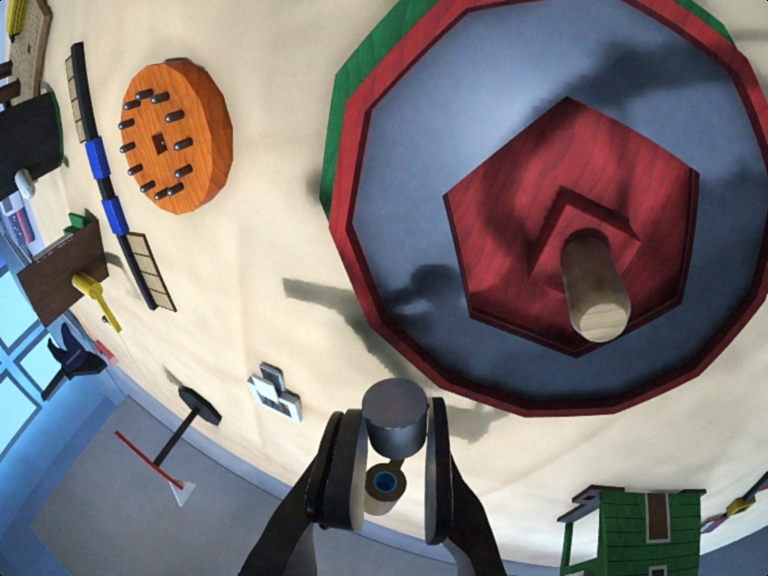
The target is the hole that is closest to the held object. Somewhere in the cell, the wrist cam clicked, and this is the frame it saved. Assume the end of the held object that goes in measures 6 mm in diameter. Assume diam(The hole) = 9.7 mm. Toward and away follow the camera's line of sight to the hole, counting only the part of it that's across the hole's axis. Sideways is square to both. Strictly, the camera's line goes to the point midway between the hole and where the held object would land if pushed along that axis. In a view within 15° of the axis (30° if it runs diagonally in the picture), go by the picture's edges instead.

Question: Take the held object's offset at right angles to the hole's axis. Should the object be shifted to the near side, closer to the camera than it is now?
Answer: No

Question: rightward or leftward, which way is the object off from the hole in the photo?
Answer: rightward

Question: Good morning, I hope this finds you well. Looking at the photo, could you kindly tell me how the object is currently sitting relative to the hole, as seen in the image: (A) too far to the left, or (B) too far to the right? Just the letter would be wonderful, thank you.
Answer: B

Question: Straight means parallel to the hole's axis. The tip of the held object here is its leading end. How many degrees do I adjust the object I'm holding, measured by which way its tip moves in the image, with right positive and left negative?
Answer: -14°
